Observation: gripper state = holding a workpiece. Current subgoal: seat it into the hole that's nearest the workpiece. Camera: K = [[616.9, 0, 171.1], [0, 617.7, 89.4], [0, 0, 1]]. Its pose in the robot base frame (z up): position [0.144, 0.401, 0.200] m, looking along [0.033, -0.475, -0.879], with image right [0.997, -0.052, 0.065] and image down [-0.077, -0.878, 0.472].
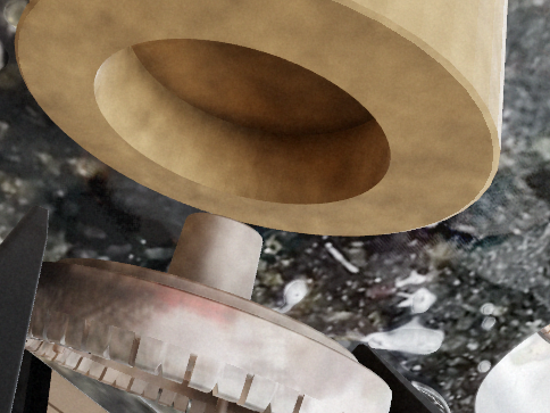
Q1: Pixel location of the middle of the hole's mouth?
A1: (233, 134)
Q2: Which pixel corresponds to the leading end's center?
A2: (224, 229)
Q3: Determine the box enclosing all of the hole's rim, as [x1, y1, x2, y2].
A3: [93, 38, 389, 204]
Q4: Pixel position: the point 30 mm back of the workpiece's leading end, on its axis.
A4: (188, 357)
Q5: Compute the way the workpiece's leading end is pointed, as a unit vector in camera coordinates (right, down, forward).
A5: [0.30, -0.82, 0.48]
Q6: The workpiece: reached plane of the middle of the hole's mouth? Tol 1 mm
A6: No
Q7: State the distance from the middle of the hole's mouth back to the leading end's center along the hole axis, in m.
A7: 0.021 m
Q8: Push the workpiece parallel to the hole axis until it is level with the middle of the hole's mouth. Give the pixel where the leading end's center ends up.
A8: (245, 155)
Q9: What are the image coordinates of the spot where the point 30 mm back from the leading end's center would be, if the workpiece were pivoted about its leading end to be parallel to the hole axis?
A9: (187, 357)
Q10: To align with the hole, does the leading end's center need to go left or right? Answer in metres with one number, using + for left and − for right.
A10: 0.004
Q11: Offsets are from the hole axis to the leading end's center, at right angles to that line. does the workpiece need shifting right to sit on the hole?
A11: no
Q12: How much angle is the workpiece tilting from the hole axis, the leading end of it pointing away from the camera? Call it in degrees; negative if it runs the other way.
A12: -1.2
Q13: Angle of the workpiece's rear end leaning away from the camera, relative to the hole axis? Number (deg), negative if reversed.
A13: 1.2
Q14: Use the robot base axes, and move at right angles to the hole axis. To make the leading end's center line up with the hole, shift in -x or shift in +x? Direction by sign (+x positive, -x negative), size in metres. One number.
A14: -0.004
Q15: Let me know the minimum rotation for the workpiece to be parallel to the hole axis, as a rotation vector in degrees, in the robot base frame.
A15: [-1, 0, -1]
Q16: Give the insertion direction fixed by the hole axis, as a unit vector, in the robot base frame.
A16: [0.38, 0.46, -0.80]
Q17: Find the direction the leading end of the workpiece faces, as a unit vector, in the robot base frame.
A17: [0.38, 0.48, -0.79]
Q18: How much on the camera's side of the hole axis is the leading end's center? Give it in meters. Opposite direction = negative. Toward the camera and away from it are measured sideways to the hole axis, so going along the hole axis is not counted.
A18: -0.009
